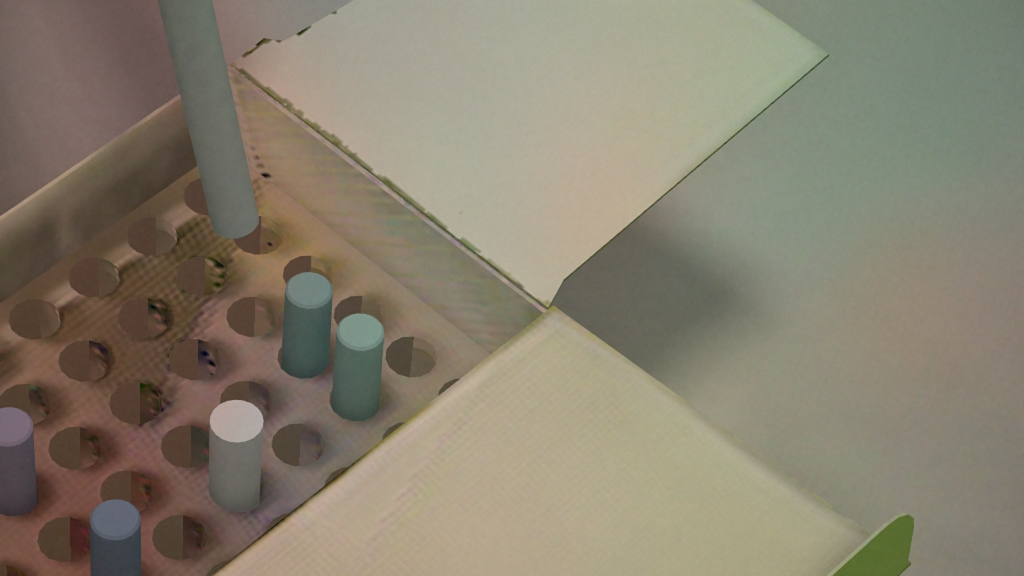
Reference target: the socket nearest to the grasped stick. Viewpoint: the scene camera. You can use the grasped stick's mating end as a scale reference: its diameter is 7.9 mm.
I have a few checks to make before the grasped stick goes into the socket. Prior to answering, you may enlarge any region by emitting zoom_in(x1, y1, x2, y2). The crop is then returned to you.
zoom_in(60, 60, 410, 410)
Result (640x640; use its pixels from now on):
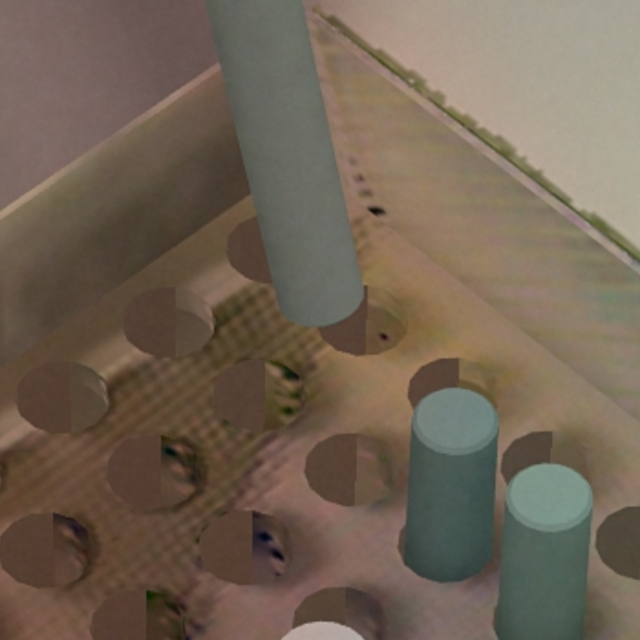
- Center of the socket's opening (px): [351, 469]
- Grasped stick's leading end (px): [322, 301]
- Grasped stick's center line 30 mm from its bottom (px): [263, 46]
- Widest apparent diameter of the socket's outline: 95 px
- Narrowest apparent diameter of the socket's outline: 73 px
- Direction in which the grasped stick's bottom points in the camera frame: [0.12, 0.73, 0.67]
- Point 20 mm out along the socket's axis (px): [356, 331]
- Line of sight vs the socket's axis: 39°
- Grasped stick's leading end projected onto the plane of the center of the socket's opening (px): [317, 455]

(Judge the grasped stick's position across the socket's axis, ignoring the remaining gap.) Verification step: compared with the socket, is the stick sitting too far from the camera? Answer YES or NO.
YES

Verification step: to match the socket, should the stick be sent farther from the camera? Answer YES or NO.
NO

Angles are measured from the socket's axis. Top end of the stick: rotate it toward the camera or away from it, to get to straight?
Toward

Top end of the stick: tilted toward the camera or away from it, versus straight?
Away

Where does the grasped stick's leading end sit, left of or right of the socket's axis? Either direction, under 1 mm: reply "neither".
Left

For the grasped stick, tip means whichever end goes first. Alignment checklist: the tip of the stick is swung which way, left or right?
right

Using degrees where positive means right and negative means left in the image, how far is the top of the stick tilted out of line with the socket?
-11°
